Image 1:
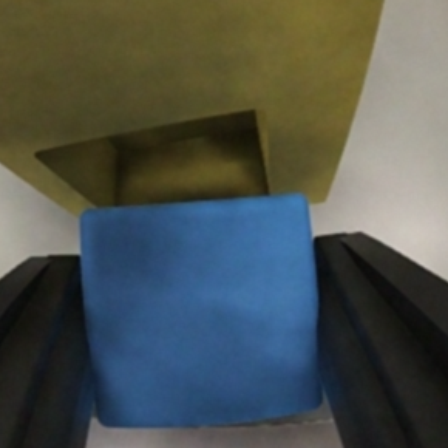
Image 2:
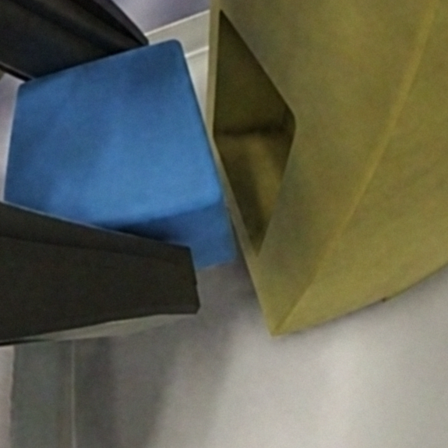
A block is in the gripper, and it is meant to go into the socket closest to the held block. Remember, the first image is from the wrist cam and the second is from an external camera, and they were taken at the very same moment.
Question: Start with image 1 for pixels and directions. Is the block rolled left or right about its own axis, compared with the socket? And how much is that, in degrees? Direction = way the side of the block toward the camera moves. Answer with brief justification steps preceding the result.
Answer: Across its leading end, its midline runs from (103, 219) to (282, 206)
Matched to the socket, that would run from (109, 221) to (285, 203)
So it's rolled about 11° right
=> 11° right

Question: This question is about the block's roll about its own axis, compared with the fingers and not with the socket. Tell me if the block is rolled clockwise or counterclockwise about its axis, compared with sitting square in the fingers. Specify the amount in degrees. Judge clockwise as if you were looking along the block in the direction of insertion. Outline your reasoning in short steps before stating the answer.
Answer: Across its leading end, its midline runs from (103, 219) to (282, 206)
Square in the fingers, that would run from (104, 219) to (283, 206)
So it's rolled about 1° clockwise
=> 1° clockwise

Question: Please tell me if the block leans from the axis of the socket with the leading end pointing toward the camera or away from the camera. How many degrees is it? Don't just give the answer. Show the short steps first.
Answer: If it were straight, the block would be seen about 70° from end-on
It's seen about 83° from end-on
Its tail end leans 83 - 70 = 13° away from the camera, so its leading end points toward the camera
=> 13° toward

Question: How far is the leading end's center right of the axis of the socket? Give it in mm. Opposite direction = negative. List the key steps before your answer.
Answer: Leading end at (193, 213), socket at (169, 181)
Gap along the axis ≈ 7.6 mm
Pushed straight in, it lands at (191, 180)
Its miss has a component of 21.9 px right
Scale that way ≈ 4.72 px/mm
Offset = 21.9 / 4.72 = 4.6 mm
=> +4.6

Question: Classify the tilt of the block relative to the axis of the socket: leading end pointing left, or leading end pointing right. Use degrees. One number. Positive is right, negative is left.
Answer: -1

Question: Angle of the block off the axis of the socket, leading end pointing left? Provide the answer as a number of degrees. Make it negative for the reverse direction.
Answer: +1
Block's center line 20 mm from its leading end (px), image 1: (201, 311)
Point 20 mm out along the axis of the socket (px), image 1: (174, 275)
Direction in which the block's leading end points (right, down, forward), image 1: [-0.08, -0.97, 0.24]
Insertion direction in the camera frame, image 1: [-0.08, -0.89, 0.45]
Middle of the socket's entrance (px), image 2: (240, 131)
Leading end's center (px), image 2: (211, 154)
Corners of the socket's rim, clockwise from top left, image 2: (219, 6), (297, 120), (256, 260), (212, 135)
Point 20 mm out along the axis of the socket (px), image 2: (149, 142)
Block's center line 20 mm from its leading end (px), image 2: (119, 177)
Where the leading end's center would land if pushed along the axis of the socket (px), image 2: (246, 148)
